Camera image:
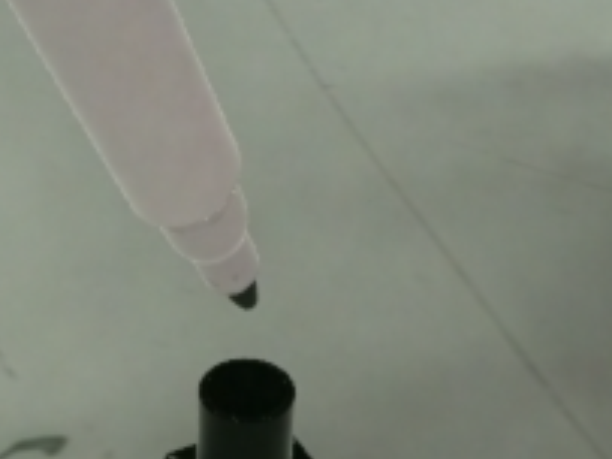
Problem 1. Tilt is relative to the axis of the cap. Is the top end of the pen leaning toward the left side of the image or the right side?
Left side

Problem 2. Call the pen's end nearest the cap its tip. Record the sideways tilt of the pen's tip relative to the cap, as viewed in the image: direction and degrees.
Right, 17°

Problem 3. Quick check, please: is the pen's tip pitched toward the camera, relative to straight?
No

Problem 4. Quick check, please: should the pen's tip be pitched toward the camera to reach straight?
Yes
